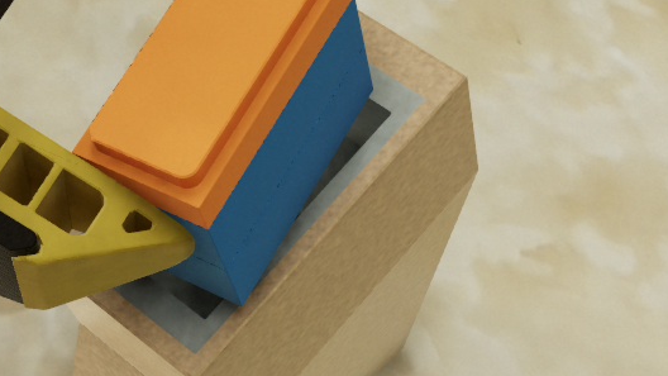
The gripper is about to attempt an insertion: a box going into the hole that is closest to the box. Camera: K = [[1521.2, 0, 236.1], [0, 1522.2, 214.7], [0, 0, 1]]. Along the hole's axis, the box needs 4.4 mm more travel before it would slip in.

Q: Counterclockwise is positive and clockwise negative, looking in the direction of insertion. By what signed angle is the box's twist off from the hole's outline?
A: +12°
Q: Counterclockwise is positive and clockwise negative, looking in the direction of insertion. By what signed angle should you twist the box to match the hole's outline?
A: -12°
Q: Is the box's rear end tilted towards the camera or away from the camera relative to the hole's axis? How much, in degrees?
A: 0 deg
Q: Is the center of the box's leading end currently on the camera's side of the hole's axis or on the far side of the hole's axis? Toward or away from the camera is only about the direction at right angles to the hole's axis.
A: camera's side
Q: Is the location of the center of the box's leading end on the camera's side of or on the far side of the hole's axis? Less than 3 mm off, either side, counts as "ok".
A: ok
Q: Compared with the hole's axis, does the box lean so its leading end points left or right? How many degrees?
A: left, 1 deg
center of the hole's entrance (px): (244, 174)
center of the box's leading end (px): (252, 170)
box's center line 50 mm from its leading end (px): (210, 53)
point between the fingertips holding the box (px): (252, 124)
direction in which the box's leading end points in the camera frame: [0.19, 0.46, 0.87]
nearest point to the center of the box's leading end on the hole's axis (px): (241, 165)
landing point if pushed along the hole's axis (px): (255, 179)
